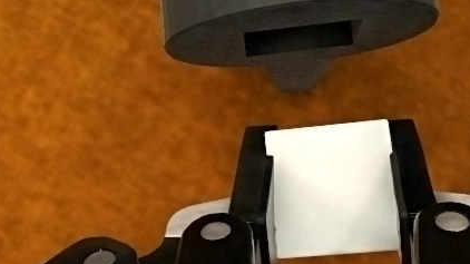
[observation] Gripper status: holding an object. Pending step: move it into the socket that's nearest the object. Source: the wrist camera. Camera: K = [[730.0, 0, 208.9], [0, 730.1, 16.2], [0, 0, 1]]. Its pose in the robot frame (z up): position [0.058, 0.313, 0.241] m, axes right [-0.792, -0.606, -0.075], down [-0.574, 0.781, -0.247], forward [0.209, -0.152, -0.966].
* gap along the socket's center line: 19.9 mm
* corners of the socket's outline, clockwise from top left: (238, 33), (363, 18), (353, 44), (246, 56)
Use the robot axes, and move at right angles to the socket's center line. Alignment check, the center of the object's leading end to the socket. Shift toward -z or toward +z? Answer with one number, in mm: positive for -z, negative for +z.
-2.5
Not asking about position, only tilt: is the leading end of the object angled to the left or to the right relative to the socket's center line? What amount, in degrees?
1 degree right
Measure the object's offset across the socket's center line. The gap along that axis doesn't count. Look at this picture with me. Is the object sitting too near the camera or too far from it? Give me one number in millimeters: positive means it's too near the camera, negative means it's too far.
-2.8 mm
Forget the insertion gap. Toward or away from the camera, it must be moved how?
Toward the camera
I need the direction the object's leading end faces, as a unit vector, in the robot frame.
[0.67, -0.74, -0.01]
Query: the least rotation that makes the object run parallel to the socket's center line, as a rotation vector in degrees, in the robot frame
[0, 0, 1]
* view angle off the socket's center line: 78 degrees
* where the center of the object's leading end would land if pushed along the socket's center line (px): (315, 40)
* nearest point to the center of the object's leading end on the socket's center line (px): (311, 131)
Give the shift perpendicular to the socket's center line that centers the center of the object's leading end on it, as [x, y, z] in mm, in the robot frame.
[2.7, 2.5, 2.5]
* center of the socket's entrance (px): (299, 39)
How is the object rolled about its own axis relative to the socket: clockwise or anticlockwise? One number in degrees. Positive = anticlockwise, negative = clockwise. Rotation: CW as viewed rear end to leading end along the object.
5
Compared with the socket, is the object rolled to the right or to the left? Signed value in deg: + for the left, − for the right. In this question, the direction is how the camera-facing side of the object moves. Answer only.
5
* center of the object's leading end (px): (328, 130)
